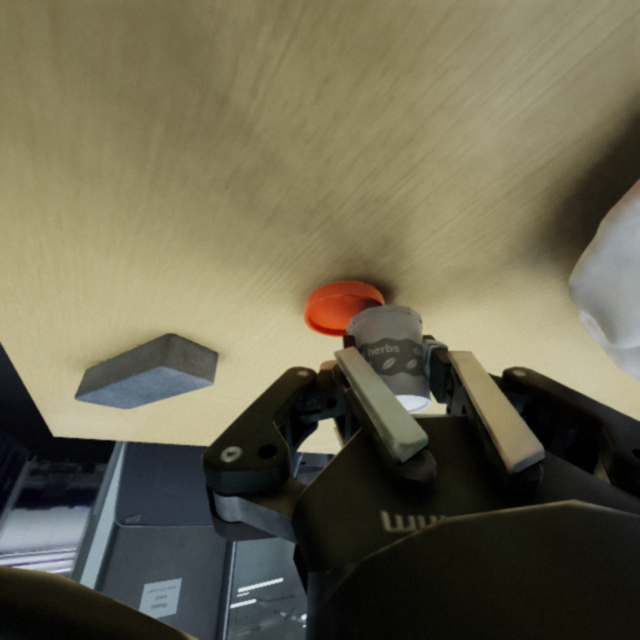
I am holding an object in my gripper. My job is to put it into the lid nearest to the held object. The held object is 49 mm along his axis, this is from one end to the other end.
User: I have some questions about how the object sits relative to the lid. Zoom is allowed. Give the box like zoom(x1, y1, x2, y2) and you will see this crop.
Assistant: zoom(260, 260, 490, 490)
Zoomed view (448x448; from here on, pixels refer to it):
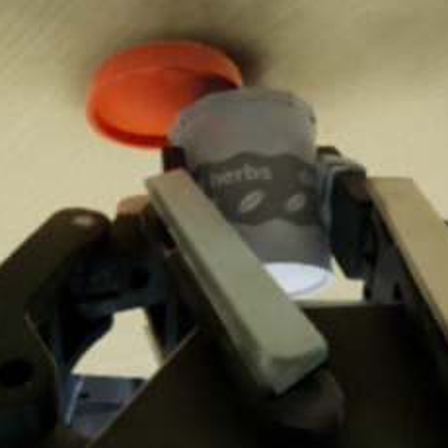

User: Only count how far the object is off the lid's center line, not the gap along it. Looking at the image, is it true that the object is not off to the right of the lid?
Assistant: No

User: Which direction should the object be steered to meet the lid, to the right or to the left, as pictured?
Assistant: It should be steered to the left.

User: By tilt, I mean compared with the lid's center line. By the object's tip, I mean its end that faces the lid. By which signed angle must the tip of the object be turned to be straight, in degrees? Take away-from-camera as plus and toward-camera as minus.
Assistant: -2°

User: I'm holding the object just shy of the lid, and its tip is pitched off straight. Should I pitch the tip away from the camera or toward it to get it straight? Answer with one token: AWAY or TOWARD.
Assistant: TOWARD

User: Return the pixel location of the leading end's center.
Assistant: (240, 128)

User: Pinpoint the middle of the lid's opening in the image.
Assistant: (165, 113)

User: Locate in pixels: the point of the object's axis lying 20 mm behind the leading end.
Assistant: (248, 186)

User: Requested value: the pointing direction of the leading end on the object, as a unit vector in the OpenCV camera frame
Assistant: [0.00, -0.84, 0.54]

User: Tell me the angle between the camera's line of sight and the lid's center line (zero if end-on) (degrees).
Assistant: 59°

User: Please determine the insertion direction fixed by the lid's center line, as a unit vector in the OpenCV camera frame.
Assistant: [-0.02, -0.85, 0.52]

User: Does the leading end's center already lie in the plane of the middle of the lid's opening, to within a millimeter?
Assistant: No

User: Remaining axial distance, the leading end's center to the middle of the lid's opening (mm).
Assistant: 7 mm

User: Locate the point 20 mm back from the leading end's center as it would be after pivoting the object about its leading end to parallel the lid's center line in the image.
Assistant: (249, 186)

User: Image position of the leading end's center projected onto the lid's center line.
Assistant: (166, 132)
